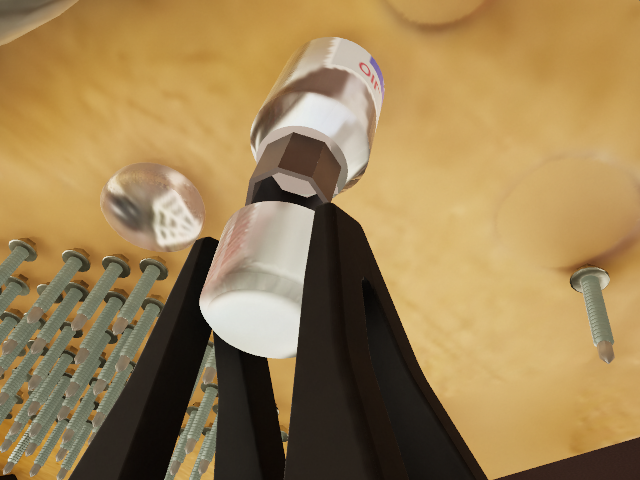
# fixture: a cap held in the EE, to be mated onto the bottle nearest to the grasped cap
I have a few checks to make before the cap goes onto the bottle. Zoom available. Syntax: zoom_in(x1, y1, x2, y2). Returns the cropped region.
zoom_in(200, 90, 480, 370)
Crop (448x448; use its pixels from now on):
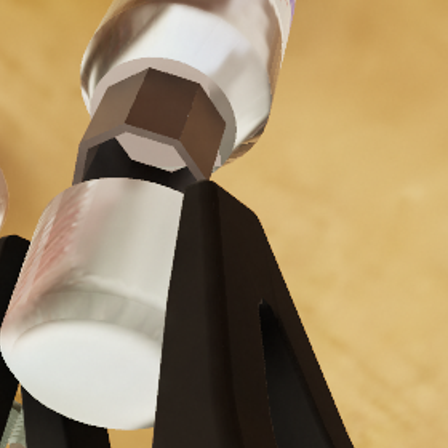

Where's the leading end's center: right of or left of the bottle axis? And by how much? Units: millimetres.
Right, 3 mm

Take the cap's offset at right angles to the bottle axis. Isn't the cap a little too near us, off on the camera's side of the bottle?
Yes

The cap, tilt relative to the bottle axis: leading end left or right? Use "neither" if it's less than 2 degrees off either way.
Left

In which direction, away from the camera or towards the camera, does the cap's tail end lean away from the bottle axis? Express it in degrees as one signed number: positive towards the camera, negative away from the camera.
-4.6

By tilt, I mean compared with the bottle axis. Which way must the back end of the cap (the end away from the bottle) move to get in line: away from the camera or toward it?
Toward it

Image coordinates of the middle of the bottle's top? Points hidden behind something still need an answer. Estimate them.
(138, 184)

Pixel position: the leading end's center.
(137, 251)

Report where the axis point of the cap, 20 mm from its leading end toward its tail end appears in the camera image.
(102, 374)

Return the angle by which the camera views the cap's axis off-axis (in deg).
48.7 degrees

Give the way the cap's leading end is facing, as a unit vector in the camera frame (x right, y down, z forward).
[0.16, -0.72, 0.68]

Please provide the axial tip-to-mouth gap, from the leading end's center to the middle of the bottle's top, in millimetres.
20 mm

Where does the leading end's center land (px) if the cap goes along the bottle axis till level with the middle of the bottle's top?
(168, 164)

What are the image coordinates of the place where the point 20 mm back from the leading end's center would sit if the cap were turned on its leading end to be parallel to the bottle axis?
(96, 364)

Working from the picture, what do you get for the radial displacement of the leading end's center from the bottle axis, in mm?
6 mm
